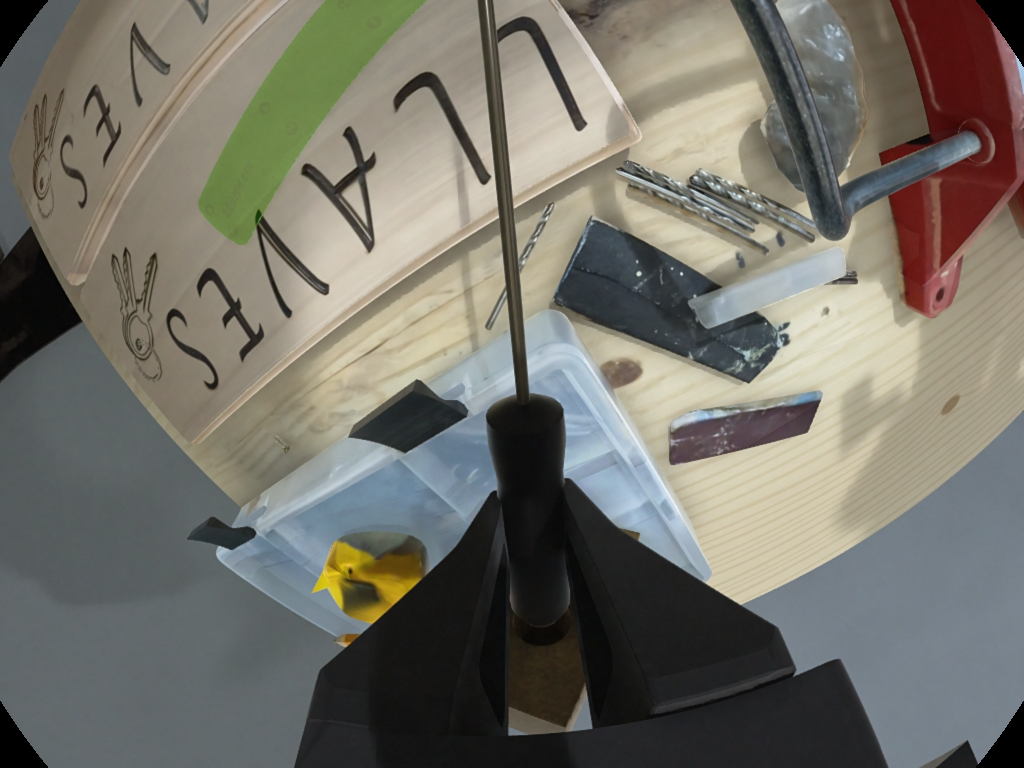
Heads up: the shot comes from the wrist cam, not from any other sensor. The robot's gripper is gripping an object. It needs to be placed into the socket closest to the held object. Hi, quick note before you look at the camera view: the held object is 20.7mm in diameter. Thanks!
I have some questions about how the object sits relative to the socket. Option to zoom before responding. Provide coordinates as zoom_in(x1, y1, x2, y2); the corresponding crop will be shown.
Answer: zoom_in(430, 480, 700, 750)
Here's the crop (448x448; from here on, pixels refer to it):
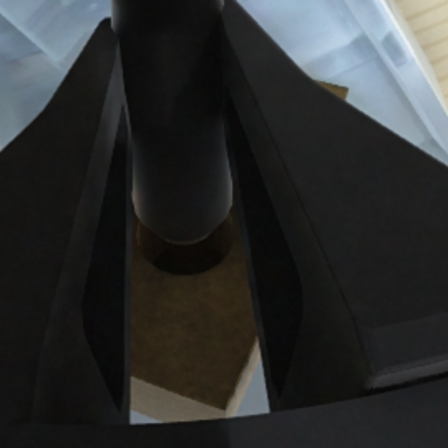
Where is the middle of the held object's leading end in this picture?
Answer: (184, 218)
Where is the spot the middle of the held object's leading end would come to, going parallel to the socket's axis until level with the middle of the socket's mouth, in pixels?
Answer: (185, 226)
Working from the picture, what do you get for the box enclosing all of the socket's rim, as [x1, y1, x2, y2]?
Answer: [136, 191, 235, 275]
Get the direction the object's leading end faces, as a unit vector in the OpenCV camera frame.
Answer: [0.09, 0.88, 0.47]
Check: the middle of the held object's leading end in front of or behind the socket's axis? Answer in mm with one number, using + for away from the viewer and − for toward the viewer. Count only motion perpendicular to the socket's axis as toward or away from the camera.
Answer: +1.6
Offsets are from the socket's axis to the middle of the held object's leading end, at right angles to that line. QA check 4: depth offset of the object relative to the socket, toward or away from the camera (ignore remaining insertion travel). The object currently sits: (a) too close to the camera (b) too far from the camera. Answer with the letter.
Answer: b
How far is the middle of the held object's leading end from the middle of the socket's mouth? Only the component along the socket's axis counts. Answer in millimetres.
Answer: 4.2 mm
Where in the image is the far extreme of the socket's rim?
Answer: (182, 191)
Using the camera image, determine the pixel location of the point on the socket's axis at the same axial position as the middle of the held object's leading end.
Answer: (185, 224)
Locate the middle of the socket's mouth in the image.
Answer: (185, 232)
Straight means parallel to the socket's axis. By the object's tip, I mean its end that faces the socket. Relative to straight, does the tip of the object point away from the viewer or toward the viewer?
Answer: toward
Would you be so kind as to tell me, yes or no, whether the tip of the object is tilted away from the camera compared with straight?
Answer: No
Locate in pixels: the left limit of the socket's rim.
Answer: (136, 235)
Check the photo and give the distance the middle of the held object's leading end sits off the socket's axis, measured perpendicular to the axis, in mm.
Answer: 1.6
